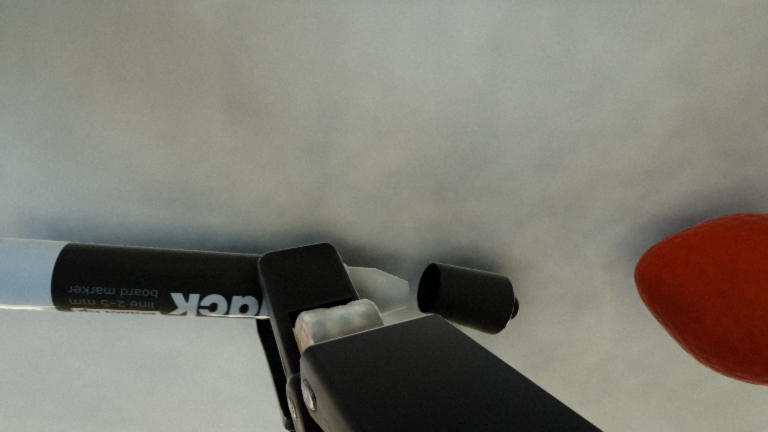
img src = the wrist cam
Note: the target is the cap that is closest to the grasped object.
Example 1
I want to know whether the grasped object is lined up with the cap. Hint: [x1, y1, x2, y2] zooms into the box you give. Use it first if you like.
[340, 230, 460, 350]
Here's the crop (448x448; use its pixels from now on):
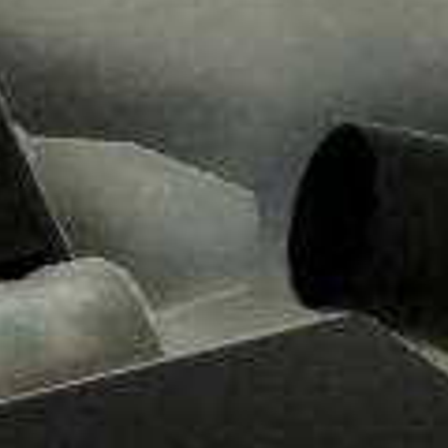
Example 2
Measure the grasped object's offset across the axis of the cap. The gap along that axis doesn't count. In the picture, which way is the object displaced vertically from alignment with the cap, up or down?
Down
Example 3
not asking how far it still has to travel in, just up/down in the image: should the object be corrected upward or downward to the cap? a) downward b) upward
b
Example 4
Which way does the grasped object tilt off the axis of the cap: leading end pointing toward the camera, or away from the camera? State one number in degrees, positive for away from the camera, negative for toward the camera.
-6
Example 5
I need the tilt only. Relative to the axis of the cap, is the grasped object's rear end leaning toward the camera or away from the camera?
away
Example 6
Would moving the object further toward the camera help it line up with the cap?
Yes
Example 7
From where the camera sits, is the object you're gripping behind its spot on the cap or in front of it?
Behind
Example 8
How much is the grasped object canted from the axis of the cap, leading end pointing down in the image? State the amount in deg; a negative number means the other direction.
-10
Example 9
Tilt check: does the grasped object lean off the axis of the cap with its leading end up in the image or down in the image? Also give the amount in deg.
up, 10 degrees
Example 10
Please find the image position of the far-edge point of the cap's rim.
[293, 208]
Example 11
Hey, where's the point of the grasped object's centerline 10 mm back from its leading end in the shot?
[125, 233]
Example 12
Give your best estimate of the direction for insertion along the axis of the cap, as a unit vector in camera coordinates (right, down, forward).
[0.92, 0.26, 0.30]
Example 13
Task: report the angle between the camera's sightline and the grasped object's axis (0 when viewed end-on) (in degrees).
74 degrees
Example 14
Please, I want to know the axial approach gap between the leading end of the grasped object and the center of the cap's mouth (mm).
4 mm
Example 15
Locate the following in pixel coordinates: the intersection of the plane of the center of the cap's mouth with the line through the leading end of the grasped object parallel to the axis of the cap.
[292, 250]
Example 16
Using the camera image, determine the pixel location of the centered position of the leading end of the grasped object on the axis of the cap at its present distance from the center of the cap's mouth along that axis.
[282, 204]
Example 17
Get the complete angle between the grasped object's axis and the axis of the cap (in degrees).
12 degrees
